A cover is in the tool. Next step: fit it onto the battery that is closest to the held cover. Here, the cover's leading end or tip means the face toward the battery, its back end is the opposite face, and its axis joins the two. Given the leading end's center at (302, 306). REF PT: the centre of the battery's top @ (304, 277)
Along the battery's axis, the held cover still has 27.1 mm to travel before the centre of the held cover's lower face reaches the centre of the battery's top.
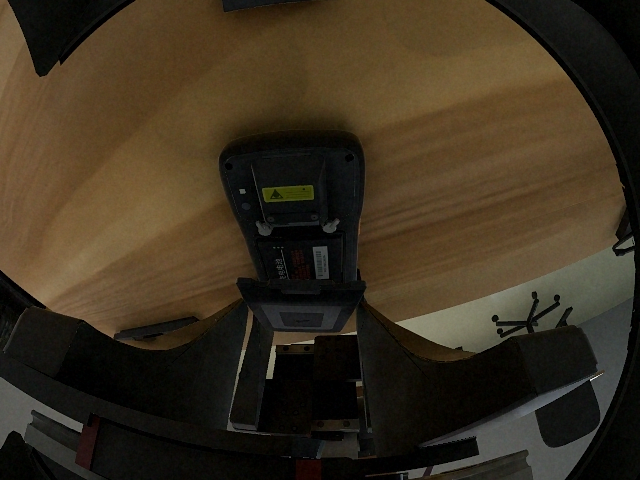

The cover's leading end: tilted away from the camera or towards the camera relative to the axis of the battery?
Towards
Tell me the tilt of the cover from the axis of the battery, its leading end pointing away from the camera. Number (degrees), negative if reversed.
-14
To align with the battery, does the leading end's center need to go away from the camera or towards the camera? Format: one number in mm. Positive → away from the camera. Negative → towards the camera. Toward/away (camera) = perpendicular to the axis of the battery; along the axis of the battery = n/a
+10
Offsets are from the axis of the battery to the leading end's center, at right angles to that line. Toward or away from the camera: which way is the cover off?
Toward the camera
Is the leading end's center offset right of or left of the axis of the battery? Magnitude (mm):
Left, 1 mm
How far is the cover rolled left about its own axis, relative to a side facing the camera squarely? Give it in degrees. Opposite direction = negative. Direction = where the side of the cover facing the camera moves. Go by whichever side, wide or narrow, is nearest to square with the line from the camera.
+1
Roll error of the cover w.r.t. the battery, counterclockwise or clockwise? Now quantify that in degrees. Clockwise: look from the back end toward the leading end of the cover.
Clockwise, 6°
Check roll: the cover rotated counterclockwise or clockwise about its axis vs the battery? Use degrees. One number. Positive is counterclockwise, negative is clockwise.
-6
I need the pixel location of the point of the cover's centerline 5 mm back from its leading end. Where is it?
(302, 314)
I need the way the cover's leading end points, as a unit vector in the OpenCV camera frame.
[0.01, -0.88, 0.48]
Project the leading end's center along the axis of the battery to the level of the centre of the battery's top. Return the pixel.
(304, 269)
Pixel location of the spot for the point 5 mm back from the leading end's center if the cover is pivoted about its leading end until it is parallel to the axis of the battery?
(302, 313)
